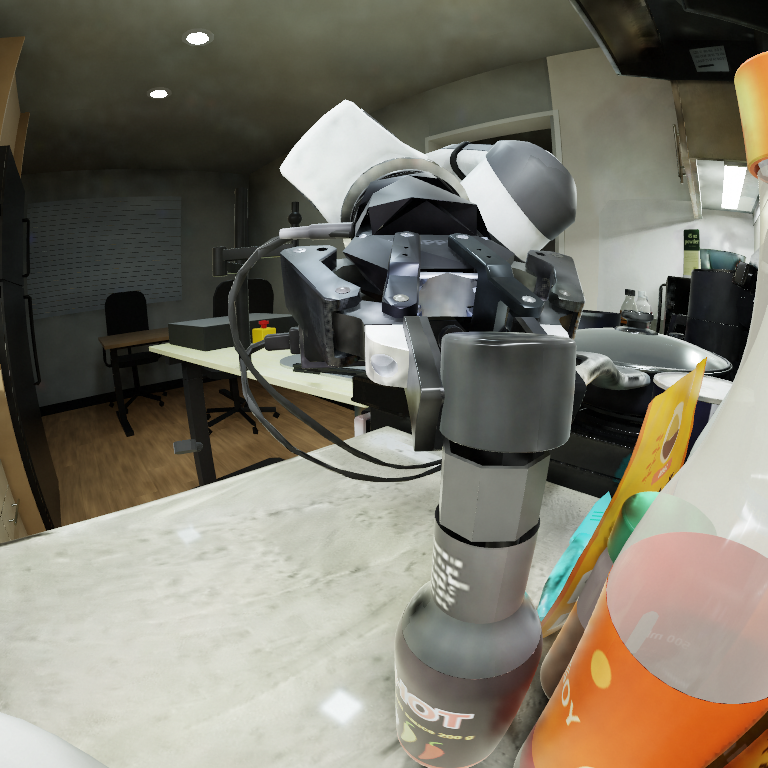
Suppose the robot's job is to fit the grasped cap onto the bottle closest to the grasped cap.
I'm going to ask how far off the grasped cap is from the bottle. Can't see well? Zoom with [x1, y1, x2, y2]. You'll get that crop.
[360, 270, 560, 470]
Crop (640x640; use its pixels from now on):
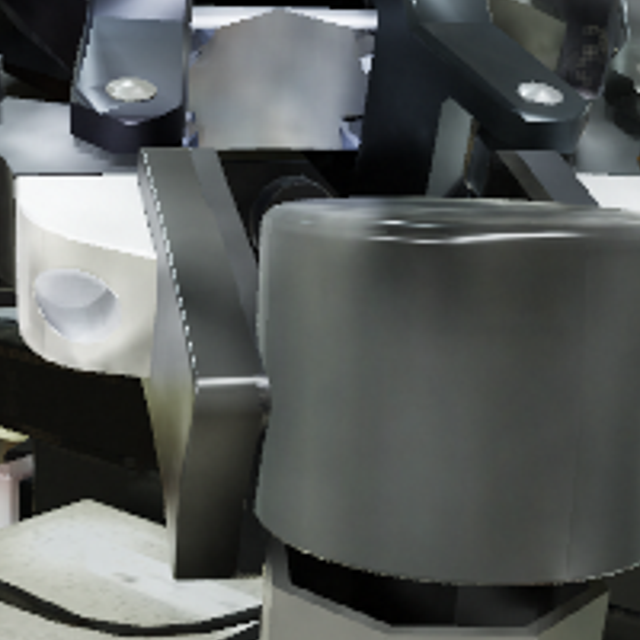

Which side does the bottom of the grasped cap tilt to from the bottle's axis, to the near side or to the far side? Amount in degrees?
Near side, 3 deg

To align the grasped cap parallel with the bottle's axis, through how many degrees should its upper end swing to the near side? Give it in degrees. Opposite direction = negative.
3

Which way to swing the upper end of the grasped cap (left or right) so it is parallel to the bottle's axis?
Right

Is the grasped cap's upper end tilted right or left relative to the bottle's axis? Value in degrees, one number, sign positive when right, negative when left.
-2

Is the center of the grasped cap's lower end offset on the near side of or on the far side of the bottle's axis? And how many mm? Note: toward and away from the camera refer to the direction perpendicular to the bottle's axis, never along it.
Far side, 1.6 mm
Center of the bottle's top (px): (433,560)
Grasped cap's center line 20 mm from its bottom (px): (475,265)
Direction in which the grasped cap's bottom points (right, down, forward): [0.01, 0.98, 0.19]
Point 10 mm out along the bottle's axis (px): (444,441)
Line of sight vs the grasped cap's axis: 73 deg
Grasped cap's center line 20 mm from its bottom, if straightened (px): (482,268)
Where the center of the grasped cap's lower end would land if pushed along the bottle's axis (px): (457,555)
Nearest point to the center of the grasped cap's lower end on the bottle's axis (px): (437,521)
